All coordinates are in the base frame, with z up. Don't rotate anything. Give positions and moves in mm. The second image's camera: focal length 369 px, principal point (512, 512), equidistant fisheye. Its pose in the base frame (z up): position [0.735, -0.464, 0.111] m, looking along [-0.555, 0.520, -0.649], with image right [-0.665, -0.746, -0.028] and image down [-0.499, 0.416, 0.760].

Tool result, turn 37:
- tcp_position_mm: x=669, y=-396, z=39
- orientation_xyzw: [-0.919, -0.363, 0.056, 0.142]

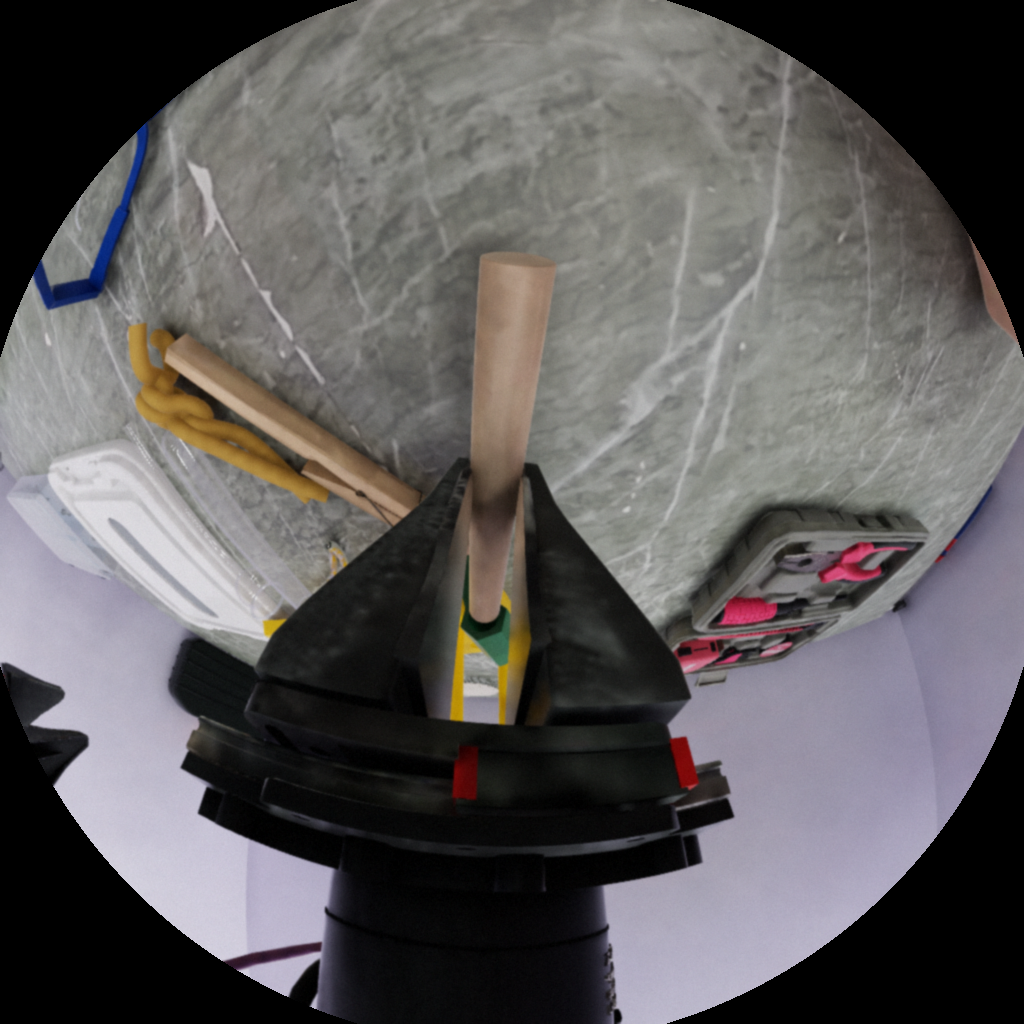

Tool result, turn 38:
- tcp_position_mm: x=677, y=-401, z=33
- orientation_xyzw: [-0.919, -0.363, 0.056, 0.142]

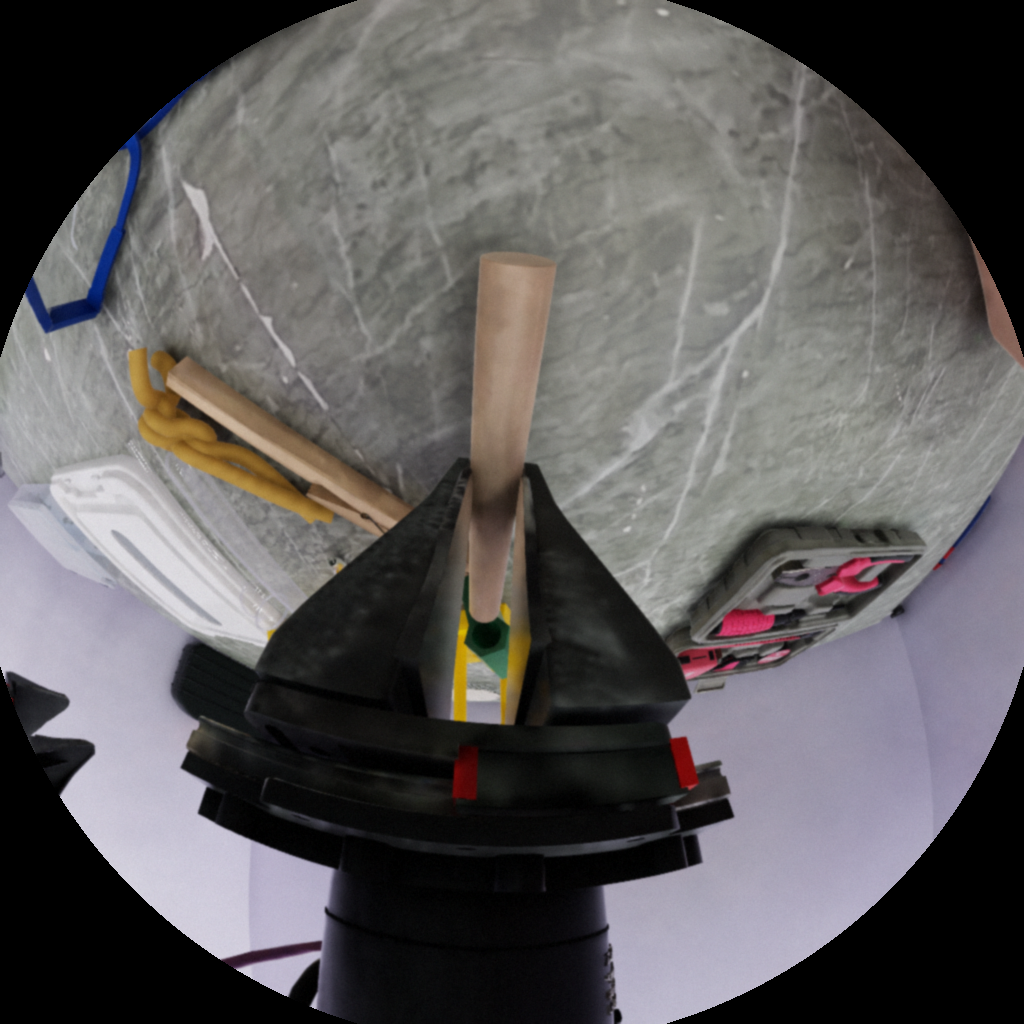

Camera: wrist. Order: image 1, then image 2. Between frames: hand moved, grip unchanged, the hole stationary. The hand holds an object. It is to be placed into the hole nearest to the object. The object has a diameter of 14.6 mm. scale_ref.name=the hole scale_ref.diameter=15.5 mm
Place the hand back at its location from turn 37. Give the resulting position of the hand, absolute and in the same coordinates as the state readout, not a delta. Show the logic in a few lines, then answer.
Now at x=677, y=-401, z=33
Move by x=-8, y=5, z=6
x: 677 - 8 = 669
y: -401 + 5 = -396
z: 33 + 6 = 39
Answer: x=669, y=-396, z=39
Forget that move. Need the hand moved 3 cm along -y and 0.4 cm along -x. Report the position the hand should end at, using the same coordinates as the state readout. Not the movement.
x=673, y=-431, z=33
